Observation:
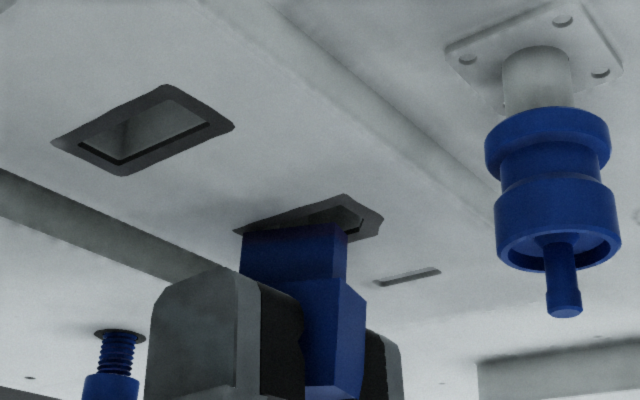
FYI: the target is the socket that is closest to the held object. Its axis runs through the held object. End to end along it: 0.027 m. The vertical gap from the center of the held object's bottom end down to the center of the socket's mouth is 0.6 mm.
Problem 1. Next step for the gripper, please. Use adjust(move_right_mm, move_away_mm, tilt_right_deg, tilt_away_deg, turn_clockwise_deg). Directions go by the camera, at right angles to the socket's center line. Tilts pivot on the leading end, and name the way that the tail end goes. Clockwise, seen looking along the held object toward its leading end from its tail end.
adjust(2.8, -1.9, 1, -2, 0)

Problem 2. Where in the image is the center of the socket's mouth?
(314, 229)

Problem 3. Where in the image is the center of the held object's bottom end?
(297, 236)

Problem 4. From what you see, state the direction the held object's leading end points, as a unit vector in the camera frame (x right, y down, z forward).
[0.06, -0.90, 0.43]

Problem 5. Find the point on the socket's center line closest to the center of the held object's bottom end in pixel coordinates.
(314, 232)

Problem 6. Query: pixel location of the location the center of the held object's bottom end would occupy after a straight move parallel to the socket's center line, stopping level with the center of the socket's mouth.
(297, 233)

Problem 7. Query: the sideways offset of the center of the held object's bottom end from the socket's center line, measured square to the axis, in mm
3.4 mm
